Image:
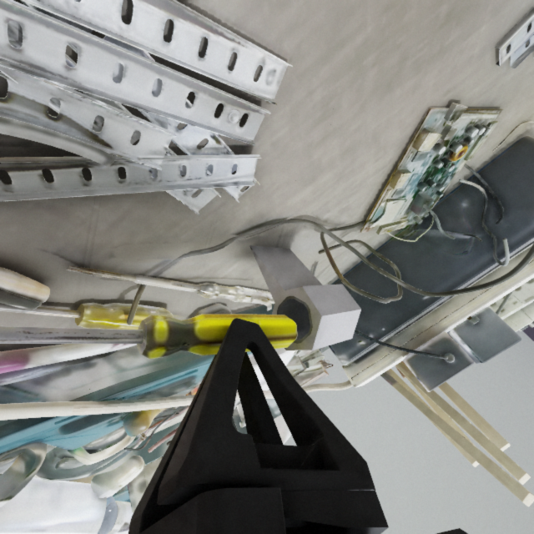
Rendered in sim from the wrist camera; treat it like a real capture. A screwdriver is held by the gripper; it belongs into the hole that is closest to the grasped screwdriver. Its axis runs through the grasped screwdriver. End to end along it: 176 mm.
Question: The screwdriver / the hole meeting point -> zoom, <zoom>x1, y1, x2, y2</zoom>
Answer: <zoom>170, 270, 370, 470</zoom>
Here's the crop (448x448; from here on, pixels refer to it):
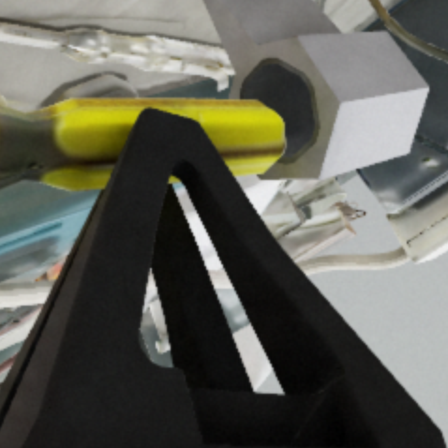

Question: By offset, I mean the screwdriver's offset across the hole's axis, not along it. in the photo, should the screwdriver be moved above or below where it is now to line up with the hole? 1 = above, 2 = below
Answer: 1

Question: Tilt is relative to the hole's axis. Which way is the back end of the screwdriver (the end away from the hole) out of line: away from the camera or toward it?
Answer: Away from the camera

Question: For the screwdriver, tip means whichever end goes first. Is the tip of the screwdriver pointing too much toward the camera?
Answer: Yes

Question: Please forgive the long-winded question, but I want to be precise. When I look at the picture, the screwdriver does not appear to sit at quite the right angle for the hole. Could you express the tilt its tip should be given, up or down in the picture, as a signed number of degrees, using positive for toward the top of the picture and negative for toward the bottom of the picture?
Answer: +8°

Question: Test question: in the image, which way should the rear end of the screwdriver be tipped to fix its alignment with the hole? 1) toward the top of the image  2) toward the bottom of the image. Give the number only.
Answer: 2

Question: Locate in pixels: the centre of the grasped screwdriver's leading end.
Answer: [272, 136]

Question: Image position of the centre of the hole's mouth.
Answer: [277, 109]

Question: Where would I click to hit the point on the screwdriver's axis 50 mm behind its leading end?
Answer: [110, 140]

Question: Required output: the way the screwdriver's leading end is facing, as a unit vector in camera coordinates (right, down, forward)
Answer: [0.79, 0.12, 0.61]

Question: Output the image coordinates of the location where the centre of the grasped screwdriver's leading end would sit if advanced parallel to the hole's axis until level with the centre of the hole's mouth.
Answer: [280, 135]

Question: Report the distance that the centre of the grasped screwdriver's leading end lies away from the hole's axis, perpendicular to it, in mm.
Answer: 6.9 mm

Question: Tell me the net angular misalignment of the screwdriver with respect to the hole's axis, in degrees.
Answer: 9°
